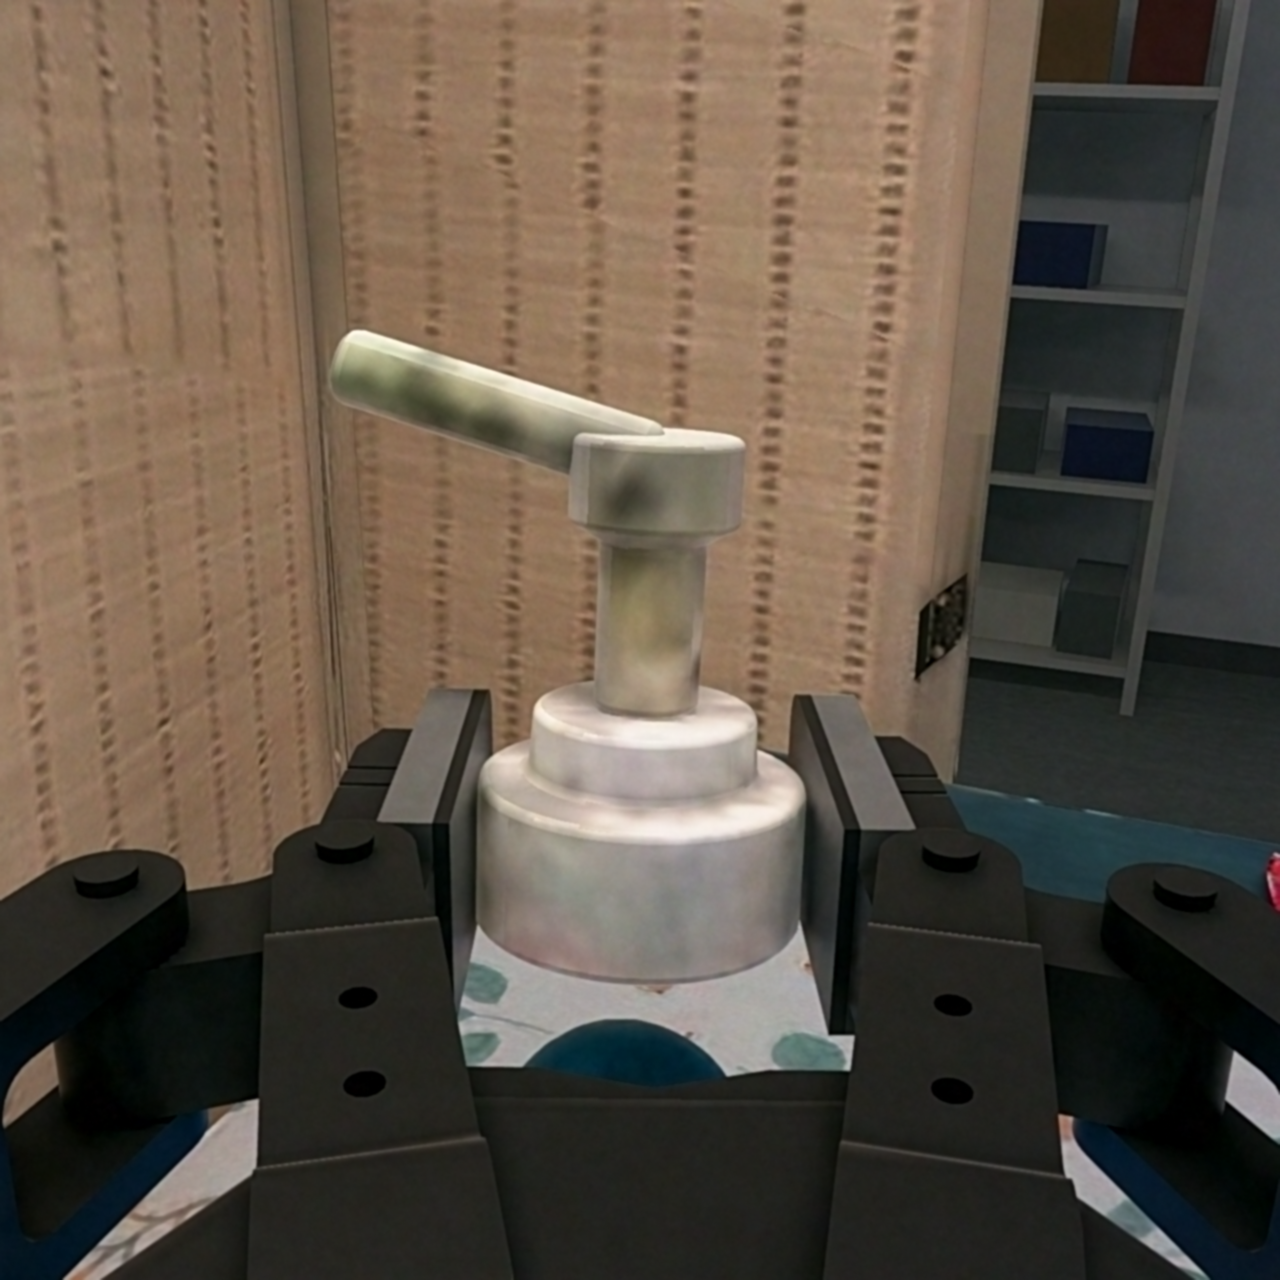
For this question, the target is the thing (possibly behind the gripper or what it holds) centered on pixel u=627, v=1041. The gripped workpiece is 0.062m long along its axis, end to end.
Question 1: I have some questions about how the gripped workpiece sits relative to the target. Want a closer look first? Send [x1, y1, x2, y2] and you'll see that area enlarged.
[300, 600, 900, 1200]
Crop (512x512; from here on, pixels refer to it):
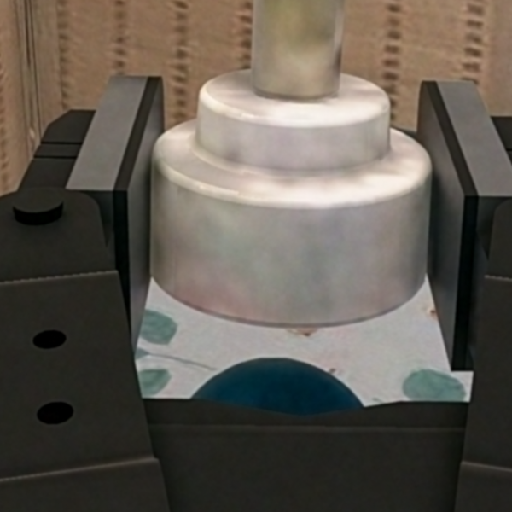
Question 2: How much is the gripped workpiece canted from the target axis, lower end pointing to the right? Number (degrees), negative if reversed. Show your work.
Lower end at (286, 267)
30 mm back along its center line: (297, 45)
If it were straight, that would be at (298, 49)
The difference has a component of 1.1 px to the left
At about 8.06 px/mm, that's 1.1 / 8.06 = 0.1 mm
Its rear end leans asin(0.1 / 30) = 0° that way
Answer: 0
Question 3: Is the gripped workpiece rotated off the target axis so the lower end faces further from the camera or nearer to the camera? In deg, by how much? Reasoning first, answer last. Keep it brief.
If it were straight, the gripped workpiece would be seen about 62° from end-on
It's seen about 66° from end-on
Its rear end leans 66 - 62 = 4° further from the camera, so its lower end points nearer to the camera
Answer: Nearer, 4°
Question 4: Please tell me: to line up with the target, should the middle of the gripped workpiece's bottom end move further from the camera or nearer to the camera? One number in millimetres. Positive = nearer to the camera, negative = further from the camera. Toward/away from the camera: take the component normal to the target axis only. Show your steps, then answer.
Lower end at (286, 267), target at (279, 377)
Gap along the axis ≈ 13.6 mm
Pushed straight on, it lands at (281, 358)
Its miss has a component of 18.6 px further from the camera
Scale that way ≈ 4.26 px/mm
Offset = 18.6 / 4.26 = 4.4 mm
Answer: +4.4
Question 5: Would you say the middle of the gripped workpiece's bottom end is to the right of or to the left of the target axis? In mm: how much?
Right, 0.2 mm
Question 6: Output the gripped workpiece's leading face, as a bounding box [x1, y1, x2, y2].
[147, 215, 425, 332]
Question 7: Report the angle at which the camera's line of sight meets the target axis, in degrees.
57°
